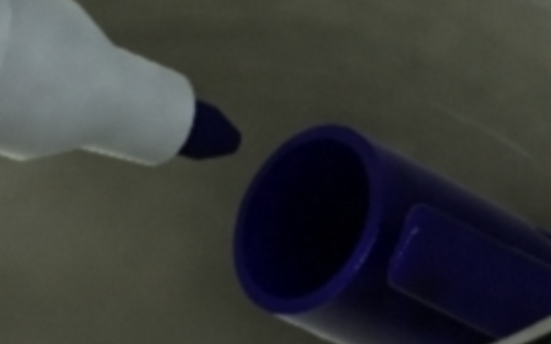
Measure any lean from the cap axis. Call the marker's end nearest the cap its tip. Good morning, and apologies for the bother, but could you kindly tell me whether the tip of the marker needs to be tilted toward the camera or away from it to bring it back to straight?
Away
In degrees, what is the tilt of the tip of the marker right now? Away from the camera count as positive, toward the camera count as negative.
-3°
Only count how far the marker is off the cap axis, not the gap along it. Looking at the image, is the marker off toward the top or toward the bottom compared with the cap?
It's off toward the top of the image.
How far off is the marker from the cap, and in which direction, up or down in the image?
2.8 mm up
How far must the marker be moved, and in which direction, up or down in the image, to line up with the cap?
2.8 mm down
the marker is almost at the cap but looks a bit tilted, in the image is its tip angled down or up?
its tip is angled up.
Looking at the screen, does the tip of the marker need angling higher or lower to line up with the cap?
Lower
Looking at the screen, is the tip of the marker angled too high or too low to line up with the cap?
Too high
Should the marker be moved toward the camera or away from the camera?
away from the camera
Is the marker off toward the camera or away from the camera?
toward the camera
